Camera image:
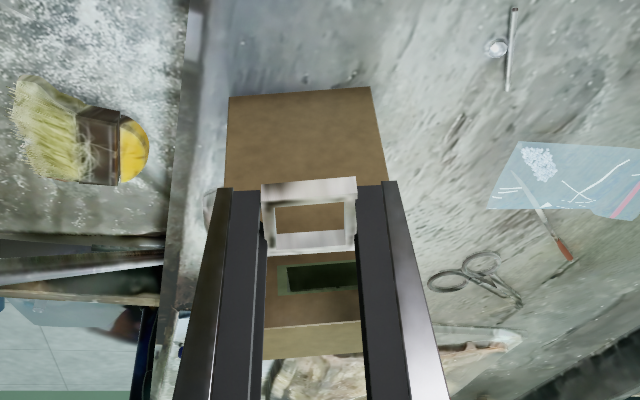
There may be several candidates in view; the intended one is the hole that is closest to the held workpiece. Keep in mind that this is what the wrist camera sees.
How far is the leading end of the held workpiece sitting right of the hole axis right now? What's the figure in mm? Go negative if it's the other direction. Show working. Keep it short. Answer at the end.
Leading end at (310, 245), hole at (333, 275)
Gap along the axis ≈ 20.9 mm
Pushed straight in, it lands at (313, 278)
Its miss has a component of 19.3 px left
Scale that way ≈ 2.88 px/mm
Offset = 19.3 / 2.88 = 6.7 mm
Final answer: -6.7
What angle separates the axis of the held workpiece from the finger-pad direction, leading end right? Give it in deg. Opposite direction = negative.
+1
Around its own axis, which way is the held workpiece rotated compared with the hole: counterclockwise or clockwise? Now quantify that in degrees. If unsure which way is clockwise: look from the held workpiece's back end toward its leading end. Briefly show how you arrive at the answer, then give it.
Across its leading end, its midline runs from (266, 248) to (355, 242)
Matched to the hole, that would run from (266, 249) to (355, 241)
So it's rolled about 1° clockwise
Final answer: Clockwise, 1°
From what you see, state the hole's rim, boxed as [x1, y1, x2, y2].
[286, 260, 381, 292]
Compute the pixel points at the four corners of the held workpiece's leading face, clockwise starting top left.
(266, 240), (354, 234), (356, 250), (266, 256)
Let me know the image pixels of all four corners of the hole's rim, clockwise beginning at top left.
(286, 267), (377, 260), (381, 284), (287, 292)
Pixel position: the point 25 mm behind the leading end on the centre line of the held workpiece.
(304, 195)
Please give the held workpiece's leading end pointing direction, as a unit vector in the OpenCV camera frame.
[0.05, 0.62, 0.78]
